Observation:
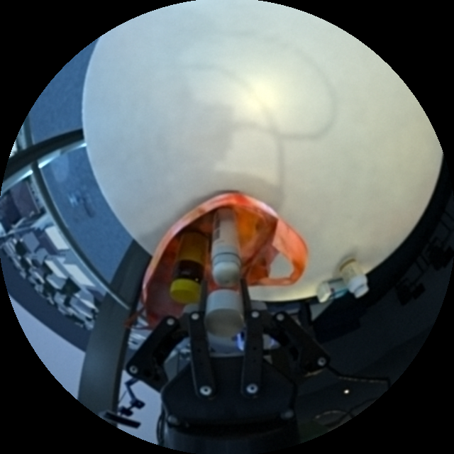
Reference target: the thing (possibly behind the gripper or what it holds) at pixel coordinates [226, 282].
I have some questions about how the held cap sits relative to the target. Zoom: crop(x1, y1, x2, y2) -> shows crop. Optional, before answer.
crop(180, 260, 280, 360)
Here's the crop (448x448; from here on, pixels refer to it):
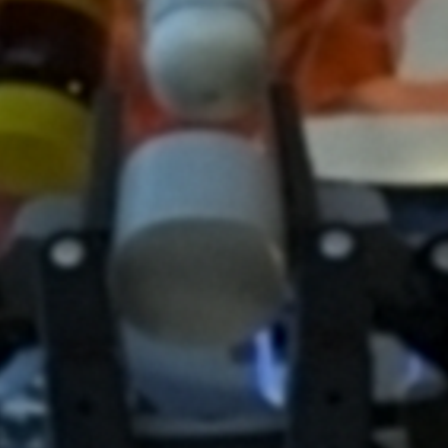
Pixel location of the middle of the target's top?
(208, 98)
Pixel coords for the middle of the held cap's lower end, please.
(200, 209)
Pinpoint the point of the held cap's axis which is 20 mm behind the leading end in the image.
(200, 288)
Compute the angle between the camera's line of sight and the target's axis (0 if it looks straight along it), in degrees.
57°
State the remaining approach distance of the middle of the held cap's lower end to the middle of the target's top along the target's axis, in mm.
24.8 mm
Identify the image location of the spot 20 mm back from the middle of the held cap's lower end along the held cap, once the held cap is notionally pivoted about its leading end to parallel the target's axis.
(201, 302)
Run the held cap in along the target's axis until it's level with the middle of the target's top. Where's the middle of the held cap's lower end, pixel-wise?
(198, 107)
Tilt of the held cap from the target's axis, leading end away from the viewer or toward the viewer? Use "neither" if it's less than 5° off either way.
Away
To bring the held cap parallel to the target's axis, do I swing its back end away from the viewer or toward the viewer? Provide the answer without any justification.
Away
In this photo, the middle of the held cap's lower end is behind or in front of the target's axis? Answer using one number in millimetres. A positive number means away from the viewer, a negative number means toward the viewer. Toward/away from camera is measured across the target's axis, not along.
3.9
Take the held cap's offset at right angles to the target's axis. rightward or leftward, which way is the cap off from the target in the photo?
leftward
